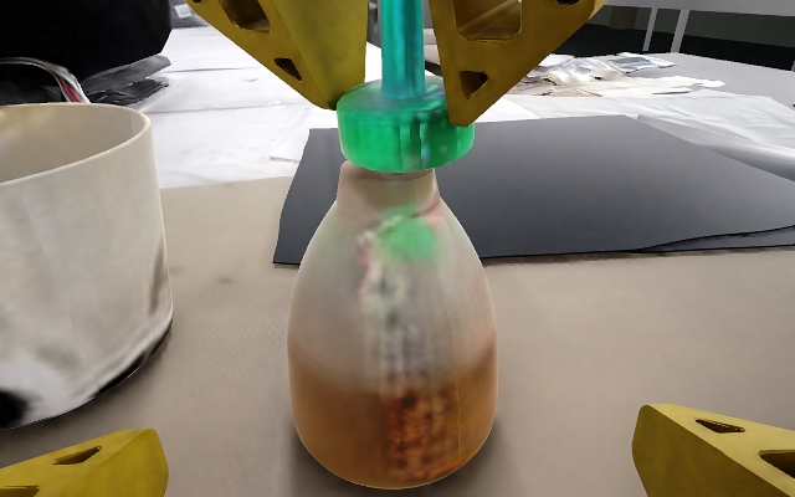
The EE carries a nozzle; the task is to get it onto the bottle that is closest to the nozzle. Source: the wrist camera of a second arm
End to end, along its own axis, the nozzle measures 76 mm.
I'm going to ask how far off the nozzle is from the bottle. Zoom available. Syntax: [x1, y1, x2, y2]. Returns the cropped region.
[300, 0, 590, 290]
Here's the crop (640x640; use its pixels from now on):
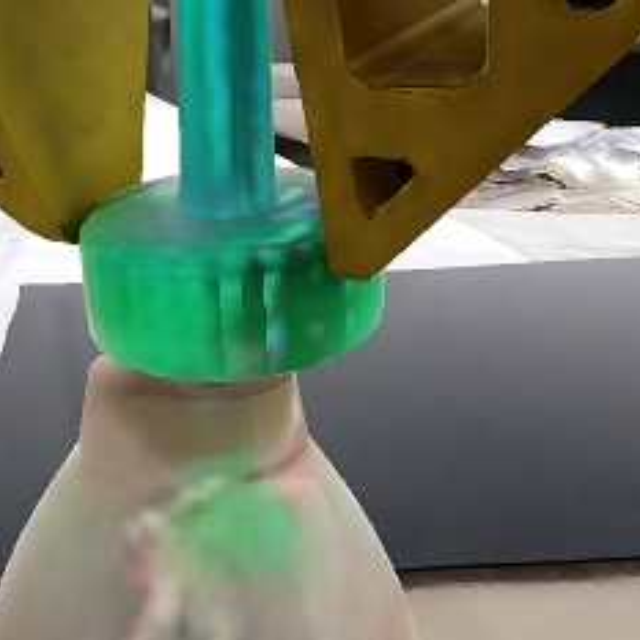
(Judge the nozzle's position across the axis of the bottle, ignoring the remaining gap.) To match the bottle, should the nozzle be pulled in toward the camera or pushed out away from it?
Pushed out
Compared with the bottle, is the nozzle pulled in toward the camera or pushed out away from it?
Pulled in
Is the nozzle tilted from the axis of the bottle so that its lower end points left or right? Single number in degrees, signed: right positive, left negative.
4
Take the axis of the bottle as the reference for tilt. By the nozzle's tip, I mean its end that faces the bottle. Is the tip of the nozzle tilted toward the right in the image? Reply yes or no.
yes
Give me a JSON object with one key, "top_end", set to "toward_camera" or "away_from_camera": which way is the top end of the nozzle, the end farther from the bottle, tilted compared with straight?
{"top_end": "toward_camera"}
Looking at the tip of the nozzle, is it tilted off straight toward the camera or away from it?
Away
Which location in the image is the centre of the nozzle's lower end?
(235, 319)
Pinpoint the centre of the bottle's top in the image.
(191, 366)
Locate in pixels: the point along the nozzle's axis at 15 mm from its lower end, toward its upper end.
(226, 180)
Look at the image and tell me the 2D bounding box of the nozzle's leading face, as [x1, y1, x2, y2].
[91, 265, 383, 386]
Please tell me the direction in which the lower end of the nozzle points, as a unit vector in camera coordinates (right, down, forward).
[0.08, 0.81, 0.58]
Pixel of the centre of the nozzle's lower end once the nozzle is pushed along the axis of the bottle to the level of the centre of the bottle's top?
(235, 379)
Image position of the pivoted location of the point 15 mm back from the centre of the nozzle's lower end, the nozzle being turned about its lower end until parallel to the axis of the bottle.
(235, 176)
